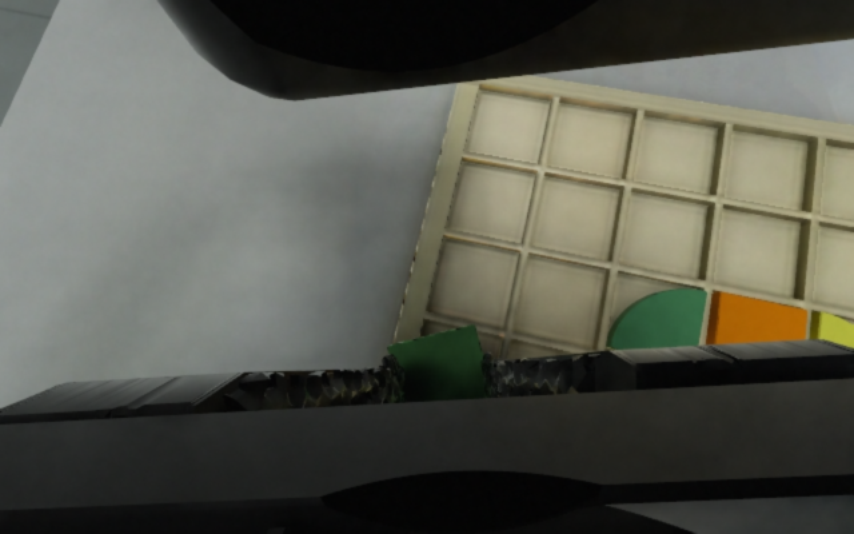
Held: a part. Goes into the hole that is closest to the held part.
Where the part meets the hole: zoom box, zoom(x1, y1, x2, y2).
zoom(280, 260, 520, 500)
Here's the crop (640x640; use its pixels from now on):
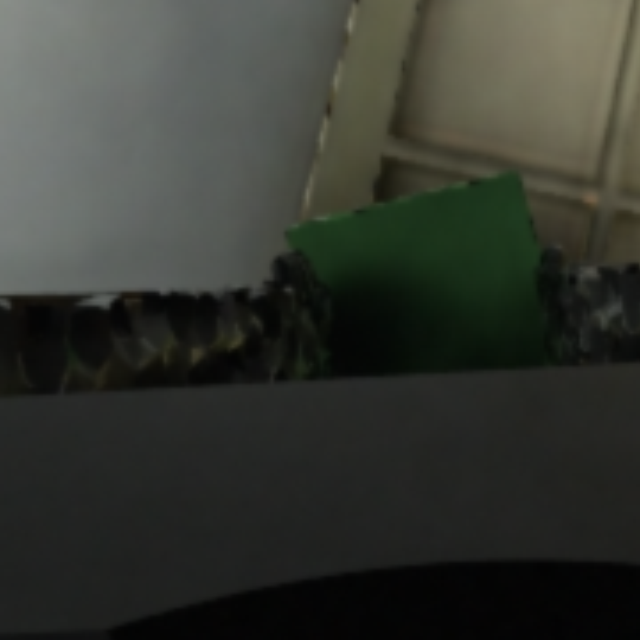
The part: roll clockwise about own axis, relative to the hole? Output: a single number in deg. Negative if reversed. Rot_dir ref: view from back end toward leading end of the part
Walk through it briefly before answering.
Across its leading end, its midline runs from [317, 342] to [546, 286]
Matched to the hole, that would run from [317, 285] to [548, 344]
So it's rolled about 27° counterclockwise
So: -27
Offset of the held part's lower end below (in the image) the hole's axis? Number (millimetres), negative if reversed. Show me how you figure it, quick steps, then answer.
Leading end at [431, 314], hole at [462, 287]
Gap along the axis ≈ 13.1 mm
Pushed straight in, it lands at [434, 297]
Its miss has a component of 10.5 px down in the image
Scale that way ≈ 8.39 px/mm
Offset = 10.5 / 8.39 = 1.3 mm
So: +1.3
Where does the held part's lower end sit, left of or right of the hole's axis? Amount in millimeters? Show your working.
Leading end at [431, 314], hole at [462, 287]
Gap along the axis ≈ 13.1 mm
Pushed straight in, it lands at [434, 297]
Its miss has a component of 28.6 px left
Scale that way ≈ 8.12 px/mm
Offset = 28.6 / 8.12 = 3.5 mm
So: 3.5 mm left
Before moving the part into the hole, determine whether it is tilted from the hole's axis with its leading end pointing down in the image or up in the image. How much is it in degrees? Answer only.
1° up
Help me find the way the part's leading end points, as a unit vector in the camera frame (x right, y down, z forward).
[0.06, 0.15, 0.99]
